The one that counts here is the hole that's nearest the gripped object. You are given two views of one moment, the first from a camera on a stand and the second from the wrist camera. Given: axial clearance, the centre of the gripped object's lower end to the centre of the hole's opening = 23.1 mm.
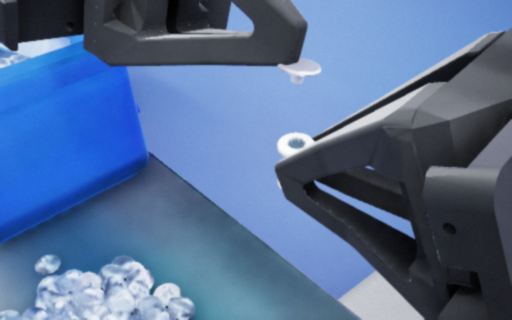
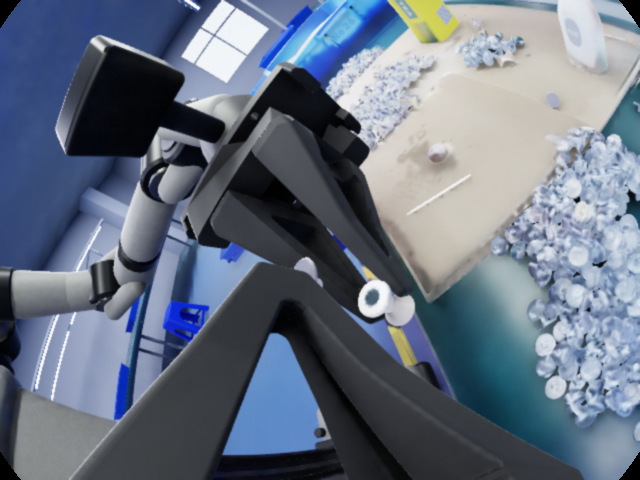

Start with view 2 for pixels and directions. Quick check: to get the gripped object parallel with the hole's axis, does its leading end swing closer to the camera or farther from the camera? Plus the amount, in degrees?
Farther, 8 deg
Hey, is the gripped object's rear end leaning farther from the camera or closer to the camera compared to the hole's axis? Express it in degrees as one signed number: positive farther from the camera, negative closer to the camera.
8
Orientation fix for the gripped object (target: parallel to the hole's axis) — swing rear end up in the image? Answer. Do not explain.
Yes
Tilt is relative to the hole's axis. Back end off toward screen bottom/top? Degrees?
Toward screen bottom, 10°
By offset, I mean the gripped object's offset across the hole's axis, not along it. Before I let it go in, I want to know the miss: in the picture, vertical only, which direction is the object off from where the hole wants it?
Down
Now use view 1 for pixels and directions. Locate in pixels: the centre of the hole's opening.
[296, 143]
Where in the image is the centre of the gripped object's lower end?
[296, 82]
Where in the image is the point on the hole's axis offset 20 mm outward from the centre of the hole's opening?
[296, 94]
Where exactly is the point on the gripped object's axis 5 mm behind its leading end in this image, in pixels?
[298, 67]
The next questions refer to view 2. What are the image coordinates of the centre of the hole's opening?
[372, 297]
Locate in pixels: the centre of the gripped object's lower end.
[319, 286]
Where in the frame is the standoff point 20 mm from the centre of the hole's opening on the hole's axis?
[330, 280]
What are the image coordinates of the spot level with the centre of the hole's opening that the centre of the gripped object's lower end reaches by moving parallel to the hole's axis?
[370, 304]
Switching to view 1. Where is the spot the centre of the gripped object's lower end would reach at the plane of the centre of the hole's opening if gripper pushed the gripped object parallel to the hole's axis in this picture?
[296, 139]
